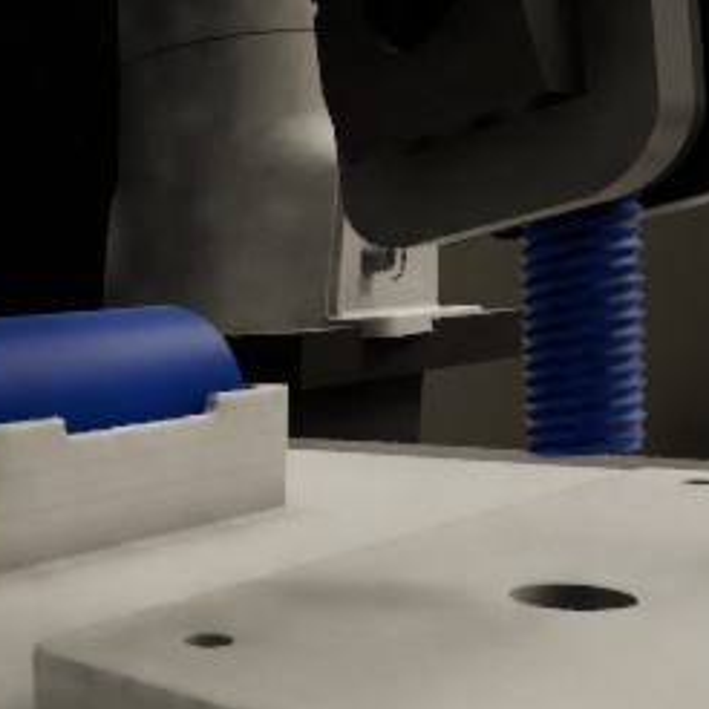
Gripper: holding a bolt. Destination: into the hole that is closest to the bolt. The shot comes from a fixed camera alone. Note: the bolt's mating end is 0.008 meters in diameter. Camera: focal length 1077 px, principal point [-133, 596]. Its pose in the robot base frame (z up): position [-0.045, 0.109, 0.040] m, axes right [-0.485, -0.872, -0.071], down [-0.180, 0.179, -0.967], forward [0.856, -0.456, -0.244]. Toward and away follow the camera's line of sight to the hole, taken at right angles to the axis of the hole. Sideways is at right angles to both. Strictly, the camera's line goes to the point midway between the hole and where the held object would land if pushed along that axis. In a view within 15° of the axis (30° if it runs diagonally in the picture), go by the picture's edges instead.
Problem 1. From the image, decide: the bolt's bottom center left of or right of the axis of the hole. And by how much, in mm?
0 mm

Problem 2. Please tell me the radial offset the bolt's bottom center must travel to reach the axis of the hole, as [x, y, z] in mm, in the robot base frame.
[0.0, 0.1, 0.0]

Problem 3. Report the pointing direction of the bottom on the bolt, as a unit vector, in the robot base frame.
[-0.09, -0.03, -1.00]

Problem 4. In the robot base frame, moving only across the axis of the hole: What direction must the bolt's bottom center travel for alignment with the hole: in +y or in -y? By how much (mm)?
0 mm

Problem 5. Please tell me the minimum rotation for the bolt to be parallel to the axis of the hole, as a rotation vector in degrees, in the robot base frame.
[1, -5, 0]

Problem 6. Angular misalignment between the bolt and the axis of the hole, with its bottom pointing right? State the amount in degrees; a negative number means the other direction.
5.4

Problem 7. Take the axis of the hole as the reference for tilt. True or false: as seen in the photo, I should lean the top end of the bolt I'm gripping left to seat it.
False
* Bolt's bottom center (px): [584, 450]
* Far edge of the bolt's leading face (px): [584, 445]
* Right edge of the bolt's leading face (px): [647, 445]
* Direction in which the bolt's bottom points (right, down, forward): [0.14, 0.97, 0.18]
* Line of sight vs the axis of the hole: 76.0°
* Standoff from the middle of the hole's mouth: 12 mm
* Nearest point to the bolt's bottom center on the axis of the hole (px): [583, 450]
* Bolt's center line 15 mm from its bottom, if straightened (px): [602, 254]
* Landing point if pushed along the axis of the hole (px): [571, 595]
